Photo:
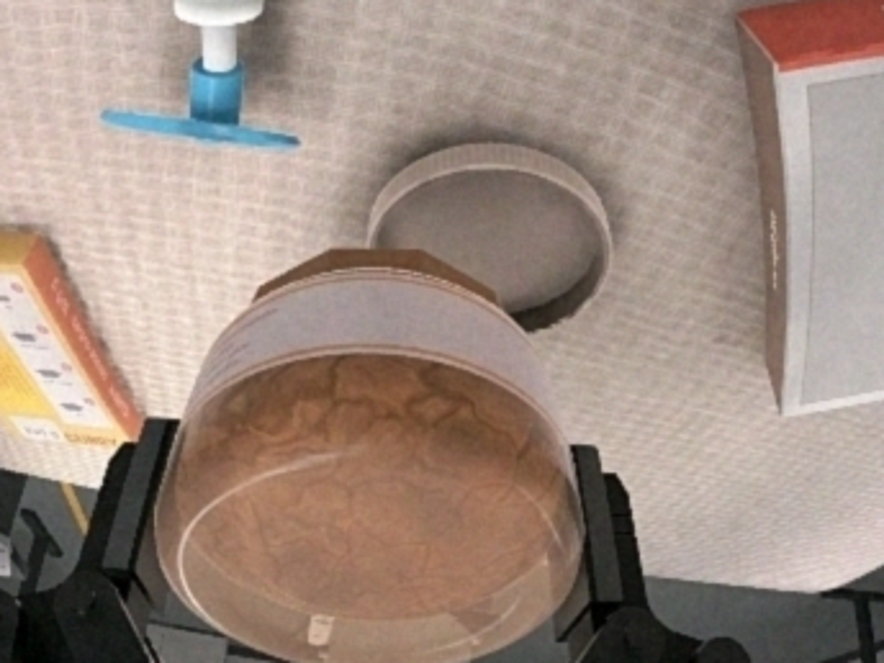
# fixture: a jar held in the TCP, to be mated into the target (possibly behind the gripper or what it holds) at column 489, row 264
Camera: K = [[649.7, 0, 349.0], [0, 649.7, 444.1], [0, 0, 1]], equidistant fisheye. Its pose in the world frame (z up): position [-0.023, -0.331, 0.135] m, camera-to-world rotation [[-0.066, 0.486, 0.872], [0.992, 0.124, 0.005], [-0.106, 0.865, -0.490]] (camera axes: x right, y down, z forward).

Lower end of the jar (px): (375, 378)
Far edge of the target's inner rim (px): (482, 337)
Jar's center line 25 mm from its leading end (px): (372, 448)
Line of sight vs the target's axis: 44°
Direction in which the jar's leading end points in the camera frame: [0.06, -0.70, 0.71]
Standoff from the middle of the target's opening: 63 mm
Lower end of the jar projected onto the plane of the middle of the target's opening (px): (392, 217)
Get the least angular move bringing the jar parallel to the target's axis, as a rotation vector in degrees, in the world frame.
[1, 16, 0]
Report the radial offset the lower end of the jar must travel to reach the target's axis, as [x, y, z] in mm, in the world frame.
[13.9, 34.4, 0.0]
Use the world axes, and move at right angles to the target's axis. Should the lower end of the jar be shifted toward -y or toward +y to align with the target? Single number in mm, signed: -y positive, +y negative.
-34
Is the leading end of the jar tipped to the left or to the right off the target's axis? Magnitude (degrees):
4° left
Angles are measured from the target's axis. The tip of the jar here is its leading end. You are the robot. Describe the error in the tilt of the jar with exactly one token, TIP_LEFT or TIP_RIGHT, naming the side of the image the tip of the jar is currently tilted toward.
TIP_LEFT
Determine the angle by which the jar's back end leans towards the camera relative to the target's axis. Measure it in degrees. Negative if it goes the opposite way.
+15
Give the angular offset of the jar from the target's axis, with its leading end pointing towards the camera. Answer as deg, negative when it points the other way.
-15
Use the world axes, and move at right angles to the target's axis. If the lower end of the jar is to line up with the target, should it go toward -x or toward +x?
+x
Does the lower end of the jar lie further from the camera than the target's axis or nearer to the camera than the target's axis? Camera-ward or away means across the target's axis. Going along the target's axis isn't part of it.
Nearer
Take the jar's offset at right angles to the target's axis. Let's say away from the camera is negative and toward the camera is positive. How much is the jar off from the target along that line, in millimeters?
+19 mm
